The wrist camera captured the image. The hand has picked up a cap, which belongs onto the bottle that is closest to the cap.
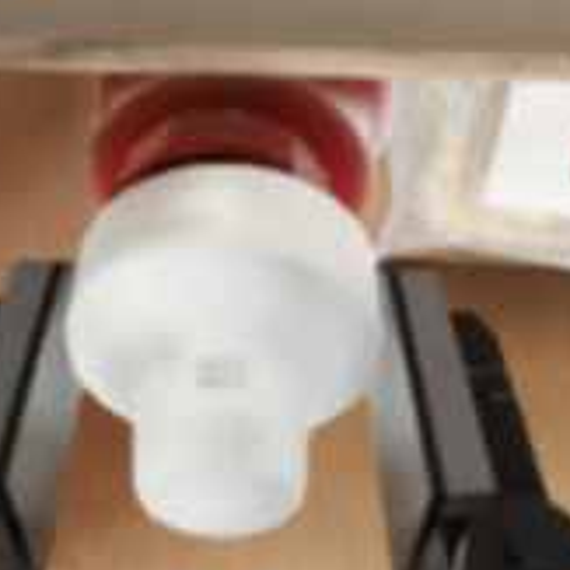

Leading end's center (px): x=227, y=277
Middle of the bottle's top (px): x=216, y=252
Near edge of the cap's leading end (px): x=248, y=163
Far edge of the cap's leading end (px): x=210, y=365
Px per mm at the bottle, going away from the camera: 5.8
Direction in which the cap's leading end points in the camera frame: [-0.02, -0.65, 0.76]
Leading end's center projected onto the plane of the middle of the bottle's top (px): x=230, y=254
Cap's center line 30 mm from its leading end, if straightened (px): x=207, y=422
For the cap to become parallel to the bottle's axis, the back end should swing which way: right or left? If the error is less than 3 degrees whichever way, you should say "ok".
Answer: Left
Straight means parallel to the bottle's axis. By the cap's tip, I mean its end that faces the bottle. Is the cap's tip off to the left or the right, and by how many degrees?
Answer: The left, 4.3°
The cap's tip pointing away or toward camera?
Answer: toward
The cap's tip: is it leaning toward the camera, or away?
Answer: toward
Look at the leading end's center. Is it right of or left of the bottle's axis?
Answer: Right
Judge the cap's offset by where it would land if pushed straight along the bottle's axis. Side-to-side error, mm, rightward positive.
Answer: 2.1 mm
